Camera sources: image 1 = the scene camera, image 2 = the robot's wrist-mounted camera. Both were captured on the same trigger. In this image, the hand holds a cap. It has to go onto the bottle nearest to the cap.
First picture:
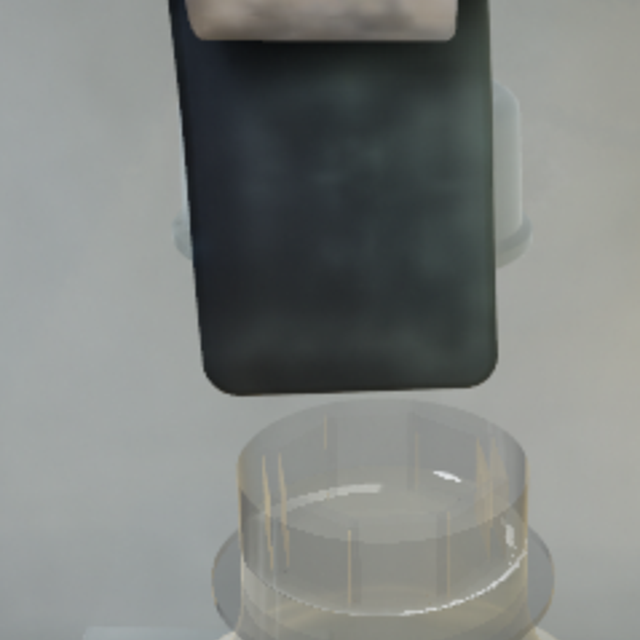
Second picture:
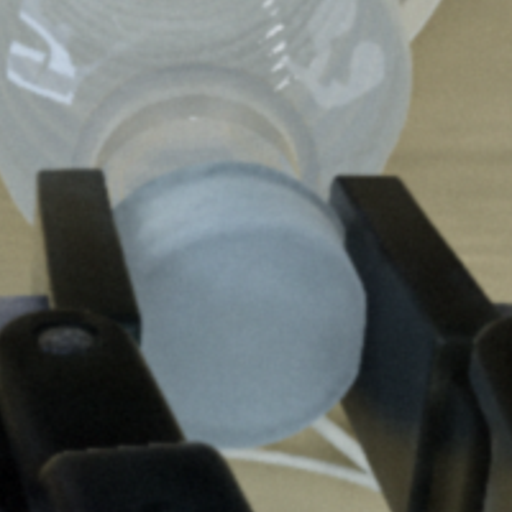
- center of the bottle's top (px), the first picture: x=384, y=462
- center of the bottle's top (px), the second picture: x=196, y=217
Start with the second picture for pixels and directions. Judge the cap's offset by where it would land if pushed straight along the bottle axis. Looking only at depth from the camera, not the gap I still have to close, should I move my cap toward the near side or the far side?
Toward the far side.
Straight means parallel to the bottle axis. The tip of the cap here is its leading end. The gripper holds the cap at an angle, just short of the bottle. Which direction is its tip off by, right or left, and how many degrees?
Left, 7 degrees
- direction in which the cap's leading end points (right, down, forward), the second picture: [0.00, -0.38, 0.93]
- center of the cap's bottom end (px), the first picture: x=355, y=237
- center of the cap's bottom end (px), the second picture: x=216, y=284
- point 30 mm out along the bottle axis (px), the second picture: x=206, y=346
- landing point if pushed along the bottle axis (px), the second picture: x=208, y=201
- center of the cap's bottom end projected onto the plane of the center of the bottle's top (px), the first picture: x=359, y=456
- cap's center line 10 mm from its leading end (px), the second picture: x=233, y=331
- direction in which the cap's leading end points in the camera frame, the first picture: [-0.05, 0.90, 0.42]
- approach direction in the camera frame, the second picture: [0.13, -0.38, 0.91]
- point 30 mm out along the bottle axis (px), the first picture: x=381, y=132
